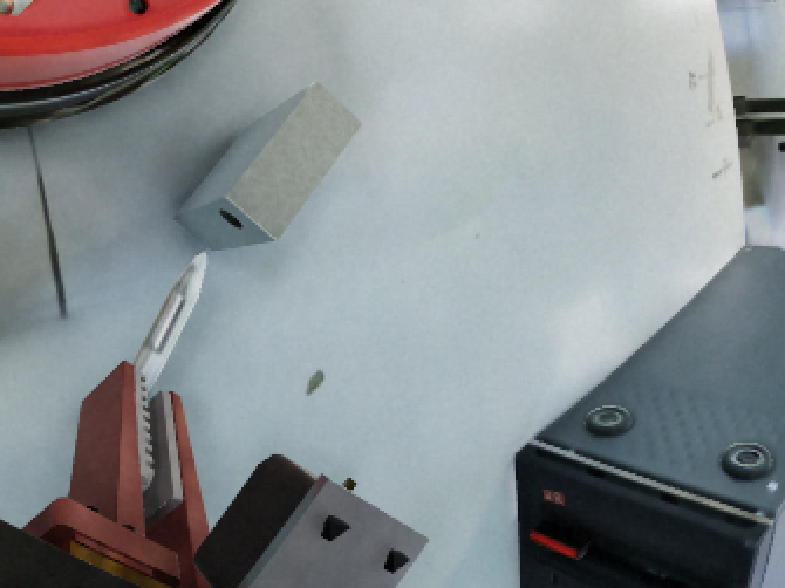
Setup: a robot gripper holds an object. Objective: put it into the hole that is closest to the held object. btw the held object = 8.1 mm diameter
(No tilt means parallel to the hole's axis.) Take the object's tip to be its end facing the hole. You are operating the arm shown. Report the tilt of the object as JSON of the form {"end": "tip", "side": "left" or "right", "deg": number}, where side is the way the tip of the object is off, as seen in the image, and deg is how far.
{"end": "tip", "side": "left", "deg": 10}
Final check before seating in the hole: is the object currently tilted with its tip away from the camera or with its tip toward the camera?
It is tilted with its tip 12° away from the camera.
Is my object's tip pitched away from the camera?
Yes.
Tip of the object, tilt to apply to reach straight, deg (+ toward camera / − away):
12°
